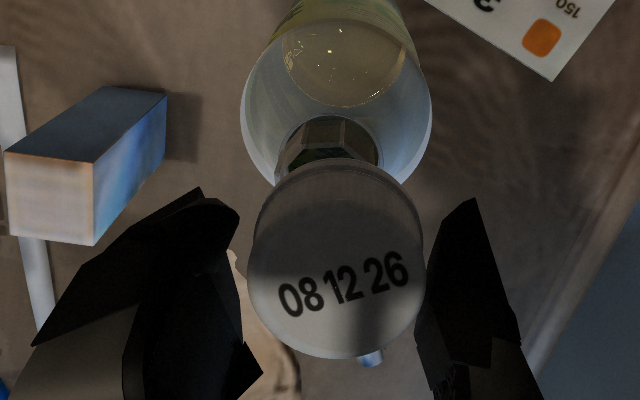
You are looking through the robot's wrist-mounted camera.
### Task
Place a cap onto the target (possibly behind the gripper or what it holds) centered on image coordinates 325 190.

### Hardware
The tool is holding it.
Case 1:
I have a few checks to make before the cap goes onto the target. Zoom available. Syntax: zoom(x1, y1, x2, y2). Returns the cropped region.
zoom(180, 10, 550, 380)
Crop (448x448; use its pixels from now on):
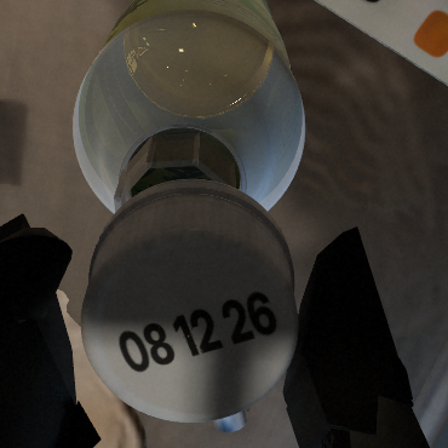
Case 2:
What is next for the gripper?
Tilt the cap's back end 3.5 degrees away from the camera, pivoting on its leading end. Move the cap 3.7 mm left and 5.7 mm away from the camera. Then guide it straight on.
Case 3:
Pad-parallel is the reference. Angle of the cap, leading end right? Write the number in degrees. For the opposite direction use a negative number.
-0.3
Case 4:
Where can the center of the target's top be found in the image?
(176, 218)
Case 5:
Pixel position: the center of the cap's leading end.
(192, 271)
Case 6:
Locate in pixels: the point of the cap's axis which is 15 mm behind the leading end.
(189, 314)
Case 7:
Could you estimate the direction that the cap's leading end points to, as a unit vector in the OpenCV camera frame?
[0.05, -0.37, 0.93]
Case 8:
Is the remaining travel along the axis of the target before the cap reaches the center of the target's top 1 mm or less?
No
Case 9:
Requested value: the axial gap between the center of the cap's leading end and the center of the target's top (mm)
32.8
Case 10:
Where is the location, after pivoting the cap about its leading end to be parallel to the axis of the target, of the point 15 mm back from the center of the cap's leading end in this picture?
(189, 320)
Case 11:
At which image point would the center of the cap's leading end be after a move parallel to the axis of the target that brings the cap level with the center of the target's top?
(196, 194)
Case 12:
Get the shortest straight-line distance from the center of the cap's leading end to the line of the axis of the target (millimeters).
6.8
